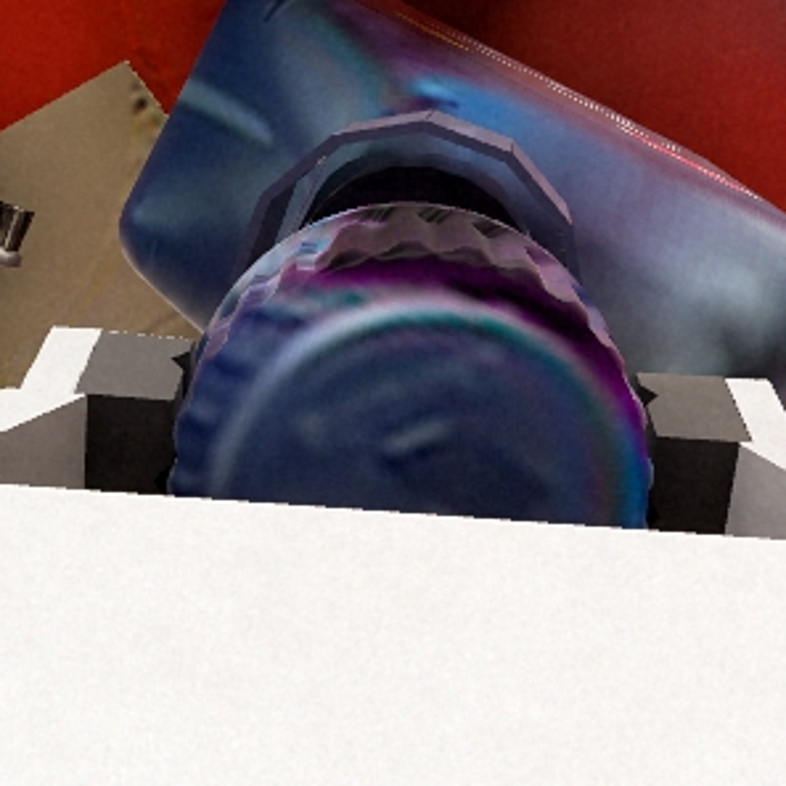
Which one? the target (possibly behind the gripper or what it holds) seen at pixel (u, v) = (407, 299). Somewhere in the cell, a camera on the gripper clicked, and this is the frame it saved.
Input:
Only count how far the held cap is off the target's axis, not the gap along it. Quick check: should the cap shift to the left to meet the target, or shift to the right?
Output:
It should shift to the left.

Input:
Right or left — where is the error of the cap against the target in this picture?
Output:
Right
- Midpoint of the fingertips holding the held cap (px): (409, 409)

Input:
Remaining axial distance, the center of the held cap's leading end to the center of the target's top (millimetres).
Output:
Unclear when looking along the axis: about 7 to 26 mm. A side view would help.
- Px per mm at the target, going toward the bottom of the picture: 8.3

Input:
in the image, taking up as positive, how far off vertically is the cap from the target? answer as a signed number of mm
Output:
-11.2 mm

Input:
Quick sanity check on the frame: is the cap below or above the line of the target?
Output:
Below
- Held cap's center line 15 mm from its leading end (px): (410, 457)

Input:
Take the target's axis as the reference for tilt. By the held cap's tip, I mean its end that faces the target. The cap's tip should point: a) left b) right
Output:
b

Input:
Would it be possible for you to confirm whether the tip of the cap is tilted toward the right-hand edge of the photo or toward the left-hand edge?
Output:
It is tilted toward the left-hand edge.
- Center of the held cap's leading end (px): (407, 421)

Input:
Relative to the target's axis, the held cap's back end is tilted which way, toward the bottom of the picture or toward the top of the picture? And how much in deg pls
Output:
1 degree up
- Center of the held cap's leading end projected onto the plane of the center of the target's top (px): (415, 392)
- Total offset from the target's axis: 11.3 mm
